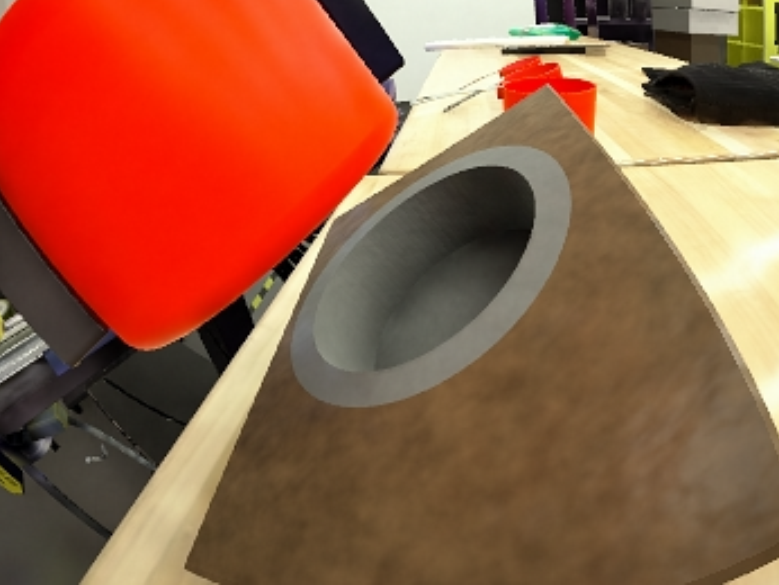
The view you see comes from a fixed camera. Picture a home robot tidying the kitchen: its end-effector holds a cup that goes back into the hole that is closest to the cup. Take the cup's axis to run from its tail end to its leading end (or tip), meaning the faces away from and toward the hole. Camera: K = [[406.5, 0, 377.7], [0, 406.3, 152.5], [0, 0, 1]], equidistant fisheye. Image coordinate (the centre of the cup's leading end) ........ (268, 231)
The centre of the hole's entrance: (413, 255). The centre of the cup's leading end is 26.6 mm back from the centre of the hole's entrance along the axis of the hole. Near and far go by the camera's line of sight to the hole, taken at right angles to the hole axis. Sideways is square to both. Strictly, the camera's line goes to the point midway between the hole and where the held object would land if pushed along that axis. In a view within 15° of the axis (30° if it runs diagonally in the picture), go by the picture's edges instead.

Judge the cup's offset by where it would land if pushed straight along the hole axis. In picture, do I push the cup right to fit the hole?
Yes
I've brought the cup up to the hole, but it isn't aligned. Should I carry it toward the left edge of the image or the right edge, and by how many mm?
The right edge, 15.0 mm
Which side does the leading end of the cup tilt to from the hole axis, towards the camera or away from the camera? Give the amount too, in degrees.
Towards, 4.9°
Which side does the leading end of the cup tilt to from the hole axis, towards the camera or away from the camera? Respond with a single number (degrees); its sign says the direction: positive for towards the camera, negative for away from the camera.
4.9
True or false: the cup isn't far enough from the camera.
True
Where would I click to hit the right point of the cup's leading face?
(394, 122)
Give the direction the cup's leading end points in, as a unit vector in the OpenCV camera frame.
[0.62, 0.77, 0.15]
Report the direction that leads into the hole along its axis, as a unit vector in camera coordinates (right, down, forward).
[0.62, 0.75, 0.24]
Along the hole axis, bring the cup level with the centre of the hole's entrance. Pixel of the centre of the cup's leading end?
(382, 340)
